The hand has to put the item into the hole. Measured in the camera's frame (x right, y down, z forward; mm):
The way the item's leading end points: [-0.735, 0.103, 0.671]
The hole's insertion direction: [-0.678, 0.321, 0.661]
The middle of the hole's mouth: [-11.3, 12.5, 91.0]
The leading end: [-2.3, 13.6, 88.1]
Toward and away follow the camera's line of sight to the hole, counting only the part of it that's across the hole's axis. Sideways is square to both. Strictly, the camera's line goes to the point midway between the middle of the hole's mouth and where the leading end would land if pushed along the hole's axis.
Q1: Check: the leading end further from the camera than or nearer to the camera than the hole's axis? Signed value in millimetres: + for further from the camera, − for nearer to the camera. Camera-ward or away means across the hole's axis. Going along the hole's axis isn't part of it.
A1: 3.6

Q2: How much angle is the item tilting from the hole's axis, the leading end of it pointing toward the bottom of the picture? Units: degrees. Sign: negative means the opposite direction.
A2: -13.0

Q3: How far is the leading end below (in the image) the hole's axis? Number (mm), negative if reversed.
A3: 4.4
